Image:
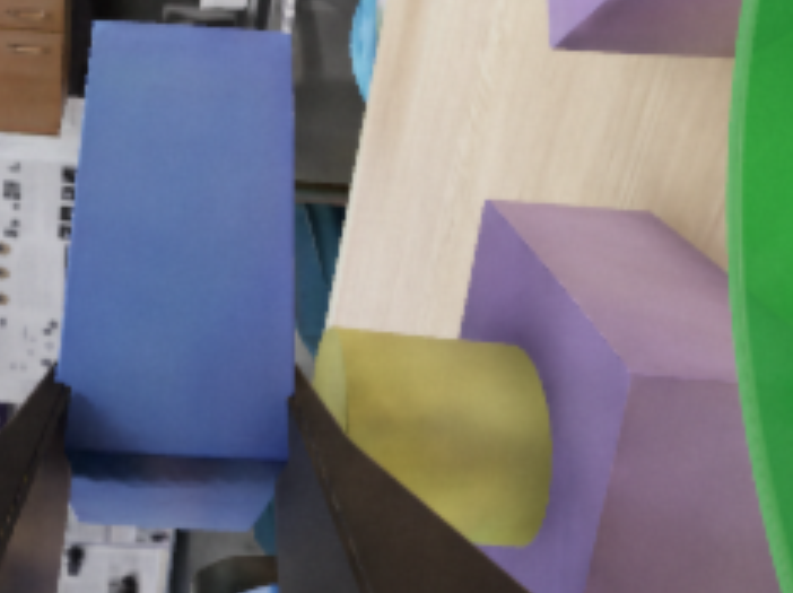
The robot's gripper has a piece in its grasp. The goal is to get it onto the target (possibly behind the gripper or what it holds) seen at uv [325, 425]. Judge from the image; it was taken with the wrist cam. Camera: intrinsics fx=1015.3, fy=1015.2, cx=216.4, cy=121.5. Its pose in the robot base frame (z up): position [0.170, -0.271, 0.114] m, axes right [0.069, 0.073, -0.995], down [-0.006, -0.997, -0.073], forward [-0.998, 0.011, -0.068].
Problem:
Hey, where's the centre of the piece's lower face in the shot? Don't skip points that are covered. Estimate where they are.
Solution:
(269, 299)

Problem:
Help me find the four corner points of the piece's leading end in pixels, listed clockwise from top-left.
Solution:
(293, 27), (298, 464), (249, 535), (253, 201)

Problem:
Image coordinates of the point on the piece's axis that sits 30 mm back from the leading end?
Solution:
(117, 291)

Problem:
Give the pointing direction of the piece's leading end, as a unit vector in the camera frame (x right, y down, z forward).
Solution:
[1.00, 0.06, 0.04]

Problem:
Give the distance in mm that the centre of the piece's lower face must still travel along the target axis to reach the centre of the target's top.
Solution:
12.5 mm

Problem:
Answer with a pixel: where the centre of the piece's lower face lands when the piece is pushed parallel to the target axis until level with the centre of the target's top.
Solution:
(332, 302)

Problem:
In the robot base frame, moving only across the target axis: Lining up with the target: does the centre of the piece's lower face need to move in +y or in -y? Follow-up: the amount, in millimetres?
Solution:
-y, 23.5 mm

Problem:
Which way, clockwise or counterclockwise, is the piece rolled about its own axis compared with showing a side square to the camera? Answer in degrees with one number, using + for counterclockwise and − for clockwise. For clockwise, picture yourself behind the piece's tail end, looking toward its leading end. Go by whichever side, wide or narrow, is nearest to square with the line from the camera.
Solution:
20

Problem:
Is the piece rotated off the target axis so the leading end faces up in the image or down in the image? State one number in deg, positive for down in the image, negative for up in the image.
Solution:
-1

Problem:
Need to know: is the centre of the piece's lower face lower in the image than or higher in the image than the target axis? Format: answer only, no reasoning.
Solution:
Higher

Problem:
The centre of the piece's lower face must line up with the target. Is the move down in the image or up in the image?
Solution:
Down

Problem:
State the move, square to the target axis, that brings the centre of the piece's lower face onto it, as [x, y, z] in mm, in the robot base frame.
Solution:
[2.3, -23.5, 0.0]

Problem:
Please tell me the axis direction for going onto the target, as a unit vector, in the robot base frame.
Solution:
[0.00, 0.00, -1.00]

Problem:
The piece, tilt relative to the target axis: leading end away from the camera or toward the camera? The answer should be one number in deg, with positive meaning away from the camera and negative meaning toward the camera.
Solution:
-2

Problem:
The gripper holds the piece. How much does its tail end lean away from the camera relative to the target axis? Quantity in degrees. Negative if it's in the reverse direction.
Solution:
2
